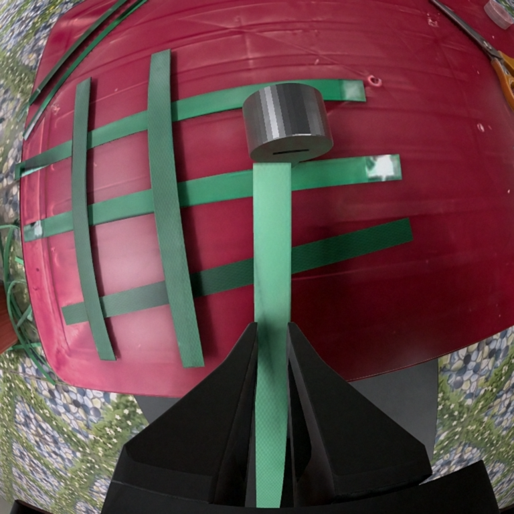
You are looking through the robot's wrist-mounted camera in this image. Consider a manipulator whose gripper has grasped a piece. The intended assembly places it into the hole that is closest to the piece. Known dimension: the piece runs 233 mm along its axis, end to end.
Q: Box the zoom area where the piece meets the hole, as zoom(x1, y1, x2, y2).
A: zoom(160, 100, 340, 280)
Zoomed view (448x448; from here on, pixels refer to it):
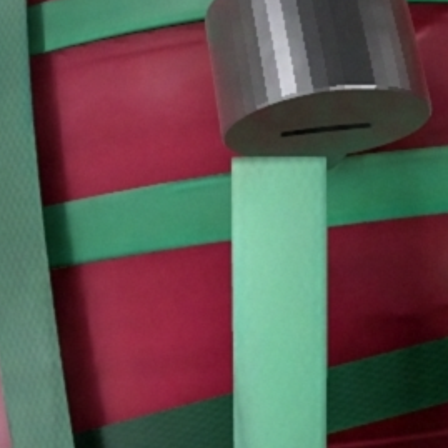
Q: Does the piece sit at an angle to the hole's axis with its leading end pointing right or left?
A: right
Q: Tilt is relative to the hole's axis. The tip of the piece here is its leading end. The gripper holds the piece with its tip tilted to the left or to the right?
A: The tip is tilted to the right.
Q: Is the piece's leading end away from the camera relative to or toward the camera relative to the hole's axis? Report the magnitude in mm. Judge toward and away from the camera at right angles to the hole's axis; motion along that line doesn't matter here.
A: toward, 15 mm
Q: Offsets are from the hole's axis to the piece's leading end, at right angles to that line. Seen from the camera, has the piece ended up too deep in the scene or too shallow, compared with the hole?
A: Too shallow
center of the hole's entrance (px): [327, 128]
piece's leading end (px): [278, 157]
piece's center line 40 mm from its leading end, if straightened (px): [312, 391]
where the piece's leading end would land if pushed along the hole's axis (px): [271, 109]
